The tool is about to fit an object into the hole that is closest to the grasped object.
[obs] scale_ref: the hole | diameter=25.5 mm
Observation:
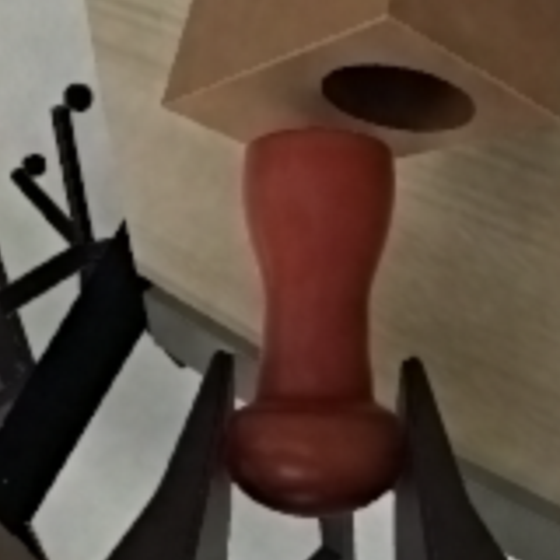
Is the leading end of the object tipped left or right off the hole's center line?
Left

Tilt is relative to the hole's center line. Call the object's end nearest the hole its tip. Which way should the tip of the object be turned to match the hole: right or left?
Right

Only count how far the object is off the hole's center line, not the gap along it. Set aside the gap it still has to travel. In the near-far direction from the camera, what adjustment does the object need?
Move it nearer the camera.

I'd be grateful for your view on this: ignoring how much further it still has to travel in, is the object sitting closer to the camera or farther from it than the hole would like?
farther
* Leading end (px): [318, 151]
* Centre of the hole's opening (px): [397, 100]
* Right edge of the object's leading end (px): [393, 152]
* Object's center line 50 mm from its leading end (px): [313, 467]
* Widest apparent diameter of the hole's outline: 157 px
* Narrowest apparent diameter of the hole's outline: 62 px
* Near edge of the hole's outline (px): [407, 68]
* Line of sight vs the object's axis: 72°
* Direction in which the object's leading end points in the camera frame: [0.01, -0.92, 0.40]
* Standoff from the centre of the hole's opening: 10 mm
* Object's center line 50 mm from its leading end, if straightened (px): [250, 460]
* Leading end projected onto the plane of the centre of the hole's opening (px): [331, 94]
